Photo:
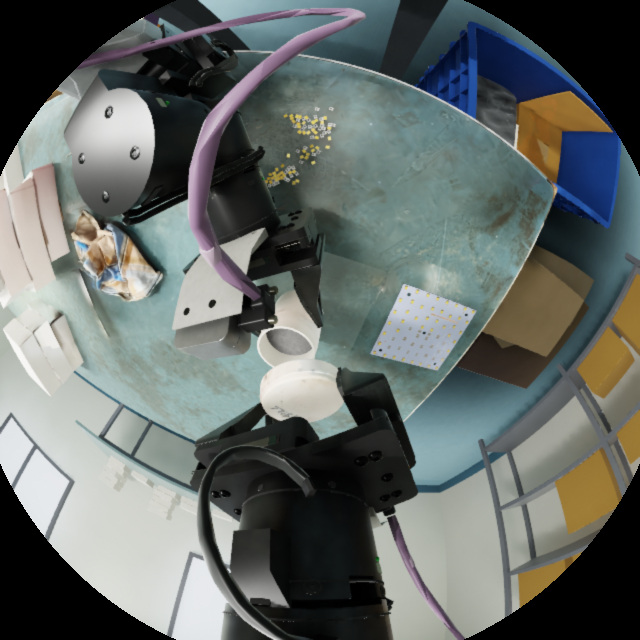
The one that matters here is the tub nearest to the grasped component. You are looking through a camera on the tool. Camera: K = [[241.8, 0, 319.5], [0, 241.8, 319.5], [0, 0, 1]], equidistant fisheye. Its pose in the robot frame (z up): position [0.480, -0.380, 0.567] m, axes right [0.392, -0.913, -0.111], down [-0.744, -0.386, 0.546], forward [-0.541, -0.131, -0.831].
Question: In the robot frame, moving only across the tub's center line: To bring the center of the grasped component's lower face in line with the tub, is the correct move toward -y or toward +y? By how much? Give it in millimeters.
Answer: +y, 19.8 mm
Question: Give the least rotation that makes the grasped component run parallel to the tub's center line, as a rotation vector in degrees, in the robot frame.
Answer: [-15, -2, 0]
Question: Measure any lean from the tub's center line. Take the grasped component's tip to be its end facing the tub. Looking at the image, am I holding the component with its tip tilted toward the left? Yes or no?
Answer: Yes
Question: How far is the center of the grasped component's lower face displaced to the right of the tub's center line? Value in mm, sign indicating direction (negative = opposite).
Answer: 20.9
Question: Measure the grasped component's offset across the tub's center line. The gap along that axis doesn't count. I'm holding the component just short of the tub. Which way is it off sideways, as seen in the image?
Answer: Right.
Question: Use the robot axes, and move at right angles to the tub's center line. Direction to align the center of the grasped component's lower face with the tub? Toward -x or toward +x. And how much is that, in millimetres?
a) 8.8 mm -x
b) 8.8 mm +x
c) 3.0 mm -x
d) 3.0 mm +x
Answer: a
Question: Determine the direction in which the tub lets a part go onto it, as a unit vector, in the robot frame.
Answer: [0.00, 0.00, -1.00]
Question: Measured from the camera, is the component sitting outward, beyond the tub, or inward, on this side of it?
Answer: Inward
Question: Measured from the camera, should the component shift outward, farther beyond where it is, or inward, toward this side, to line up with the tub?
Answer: Outward
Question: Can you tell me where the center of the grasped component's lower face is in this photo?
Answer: (302, 386)
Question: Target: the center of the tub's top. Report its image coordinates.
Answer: (285, 351)
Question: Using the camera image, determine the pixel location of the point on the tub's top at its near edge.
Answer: (291, 327)
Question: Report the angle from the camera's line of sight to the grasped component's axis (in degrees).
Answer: 53 deg
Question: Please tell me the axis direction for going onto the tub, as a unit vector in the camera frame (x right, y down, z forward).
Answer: [0.11, -0.55, 0.83]
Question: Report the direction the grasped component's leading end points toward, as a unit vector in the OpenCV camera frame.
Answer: [-0.15, -0.60, 0.79]
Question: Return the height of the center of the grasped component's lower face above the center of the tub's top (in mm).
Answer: 39.4 mm
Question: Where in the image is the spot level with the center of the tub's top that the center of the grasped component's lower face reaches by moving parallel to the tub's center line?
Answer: (309, 352)
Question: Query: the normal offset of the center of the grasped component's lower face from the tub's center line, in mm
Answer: 21.7 mm
